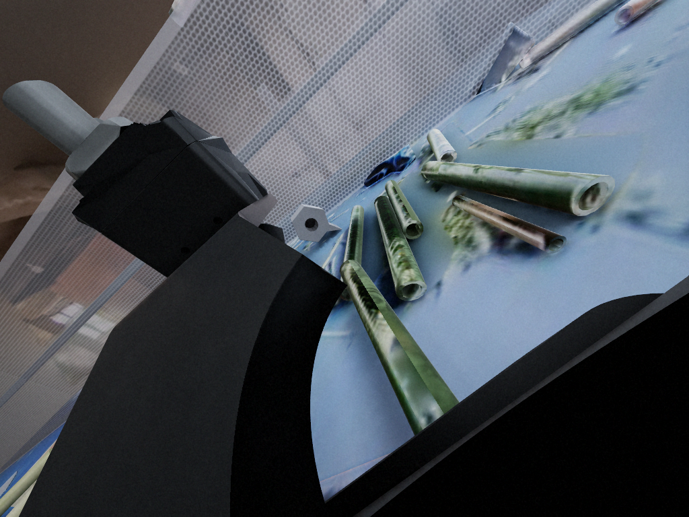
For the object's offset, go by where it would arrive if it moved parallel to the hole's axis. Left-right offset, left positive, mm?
-9 mm
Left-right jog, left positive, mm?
9 mm
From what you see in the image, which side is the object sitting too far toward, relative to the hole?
The right
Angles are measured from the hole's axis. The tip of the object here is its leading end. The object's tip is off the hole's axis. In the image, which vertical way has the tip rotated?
Up
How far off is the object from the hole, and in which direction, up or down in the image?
11 mm down
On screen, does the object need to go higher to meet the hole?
Yes
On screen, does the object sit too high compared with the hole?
No
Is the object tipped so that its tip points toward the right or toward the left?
Its tip points toward the right.
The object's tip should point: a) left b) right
a
